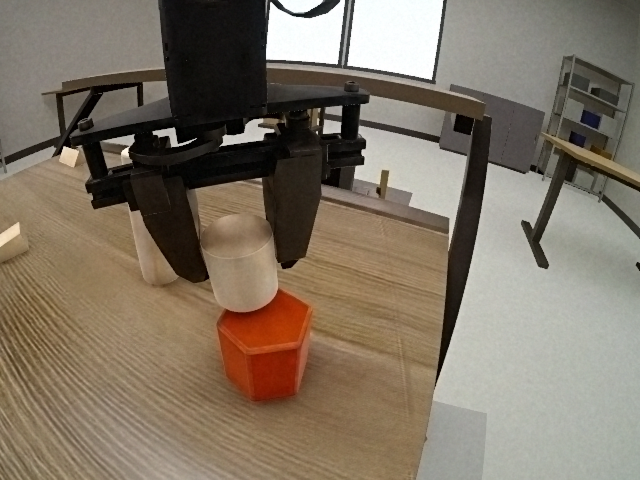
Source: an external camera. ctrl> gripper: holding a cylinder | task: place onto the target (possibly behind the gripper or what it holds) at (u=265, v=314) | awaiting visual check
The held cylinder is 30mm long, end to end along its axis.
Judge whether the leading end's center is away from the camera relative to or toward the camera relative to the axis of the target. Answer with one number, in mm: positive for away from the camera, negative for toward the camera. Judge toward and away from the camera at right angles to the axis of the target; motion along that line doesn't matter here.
12.7
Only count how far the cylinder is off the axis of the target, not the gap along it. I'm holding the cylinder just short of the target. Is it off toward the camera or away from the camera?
It's off away from the camera.
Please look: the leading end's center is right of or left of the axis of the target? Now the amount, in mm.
8.2 mm left
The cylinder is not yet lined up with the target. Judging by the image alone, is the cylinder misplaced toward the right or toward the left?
Toward the left
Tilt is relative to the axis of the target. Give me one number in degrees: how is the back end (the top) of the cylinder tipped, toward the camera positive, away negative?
+5°
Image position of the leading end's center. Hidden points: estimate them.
(245, 287)
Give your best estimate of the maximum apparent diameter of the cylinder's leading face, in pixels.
64
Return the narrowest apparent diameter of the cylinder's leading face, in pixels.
46
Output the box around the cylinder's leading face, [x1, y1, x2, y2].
[214, 266, 278, 312]
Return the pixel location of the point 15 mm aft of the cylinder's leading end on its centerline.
(240, 262)
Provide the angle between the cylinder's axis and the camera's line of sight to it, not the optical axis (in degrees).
45
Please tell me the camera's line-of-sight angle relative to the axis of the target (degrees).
45
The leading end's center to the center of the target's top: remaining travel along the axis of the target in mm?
4.6 mm
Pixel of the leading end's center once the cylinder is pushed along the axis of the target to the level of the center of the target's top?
(246, 295)
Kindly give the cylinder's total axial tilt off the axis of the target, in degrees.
8
